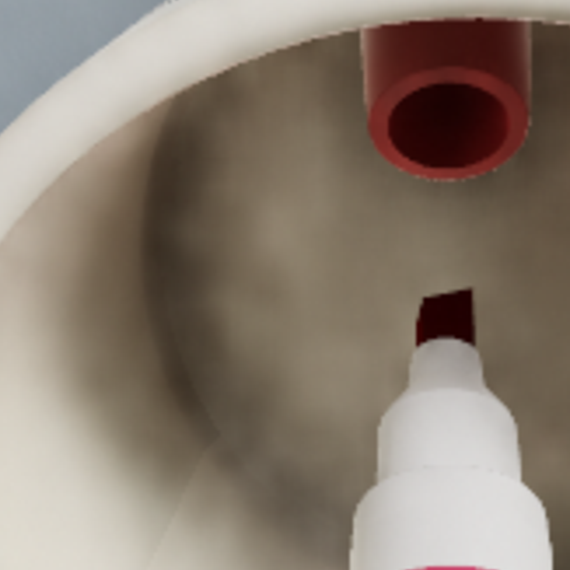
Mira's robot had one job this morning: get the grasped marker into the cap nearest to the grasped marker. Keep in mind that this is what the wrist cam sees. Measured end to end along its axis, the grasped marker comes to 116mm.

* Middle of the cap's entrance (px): [448, 126]
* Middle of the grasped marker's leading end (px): [450, 298]
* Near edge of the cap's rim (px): [446, 82]
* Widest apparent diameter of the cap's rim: 122 px
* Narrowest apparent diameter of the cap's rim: 86 px
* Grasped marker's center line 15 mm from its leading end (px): [453, 428]
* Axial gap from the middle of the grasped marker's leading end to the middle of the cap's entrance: 0.0243 m
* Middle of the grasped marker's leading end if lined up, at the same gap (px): [455, 311]
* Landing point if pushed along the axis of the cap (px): [443, 114]
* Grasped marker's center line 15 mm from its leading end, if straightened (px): [455, 432]
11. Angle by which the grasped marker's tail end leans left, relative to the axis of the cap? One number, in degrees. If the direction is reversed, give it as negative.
0.3
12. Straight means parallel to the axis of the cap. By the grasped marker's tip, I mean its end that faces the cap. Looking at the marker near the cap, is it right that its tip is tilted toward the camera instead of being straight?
No
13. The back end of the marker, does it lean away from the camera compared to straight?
No
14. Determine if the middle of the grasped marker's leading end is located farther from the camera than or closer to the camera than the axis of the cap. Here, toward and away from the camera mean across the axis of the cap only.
Closer
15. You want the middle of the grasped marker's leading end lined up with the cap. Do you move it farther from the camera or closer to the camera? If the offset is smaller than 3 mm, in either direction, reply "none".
none
